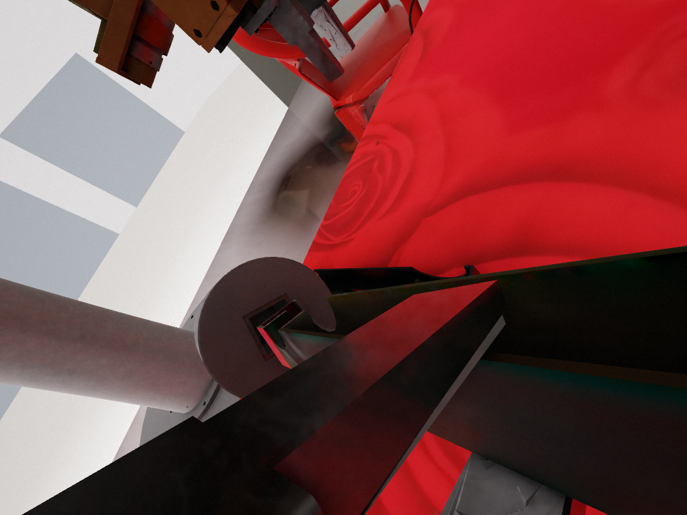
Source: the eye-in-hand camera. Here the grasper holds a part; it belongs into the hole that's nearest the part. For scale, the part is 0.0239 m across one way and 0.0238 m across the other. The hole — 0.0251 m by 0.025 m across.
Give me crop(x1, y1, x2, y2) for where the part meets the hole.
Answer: crop(220, 240, 360, 380)
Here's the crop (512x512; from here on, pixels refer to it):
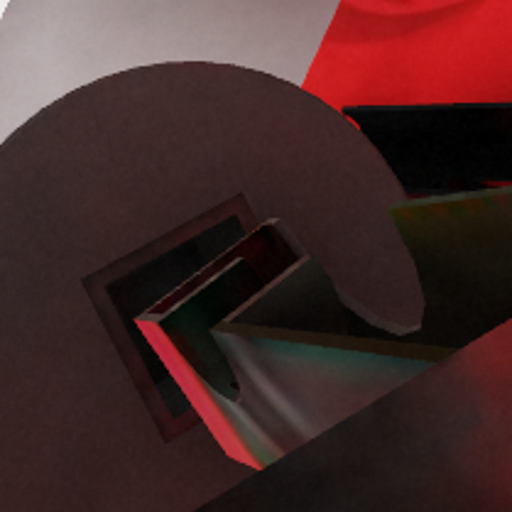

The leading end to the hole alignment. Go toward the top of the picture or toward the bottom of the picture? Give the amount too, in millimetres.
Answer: Up, 2.6 mm

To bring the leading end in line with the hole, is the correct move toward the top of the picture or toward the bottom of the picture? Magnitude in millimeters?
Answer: Up, 2.6 mm

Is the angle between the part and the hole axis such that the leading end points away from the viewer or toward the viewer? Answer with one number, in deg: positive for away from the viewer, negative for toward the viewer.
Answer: -1

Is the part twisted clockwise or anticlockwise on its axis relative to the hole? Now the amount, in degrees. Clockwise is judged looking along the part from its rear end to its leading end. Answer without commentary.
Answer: Anticlockwise, 7°

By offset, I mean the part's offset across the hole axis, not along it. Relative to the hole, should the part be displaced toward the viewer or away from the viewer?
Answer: Away from the viewer

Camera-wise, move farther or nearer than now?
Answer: Farther
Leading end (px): (248, 334)
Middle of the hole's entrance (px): (205, 313)
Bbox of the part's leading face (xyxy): [133, 219, 353, 455]
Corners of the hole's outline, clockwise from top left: (104, 286), (235, 213), (299, 338), (173, 419)
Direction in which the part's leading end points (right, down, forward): [-0.49, 0.17, 0.86]
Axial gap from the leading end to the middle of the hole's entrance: 29.3 mm
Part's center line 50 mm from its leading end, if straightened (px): (395, 350)
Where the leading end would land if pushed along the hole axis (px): (194, 328)
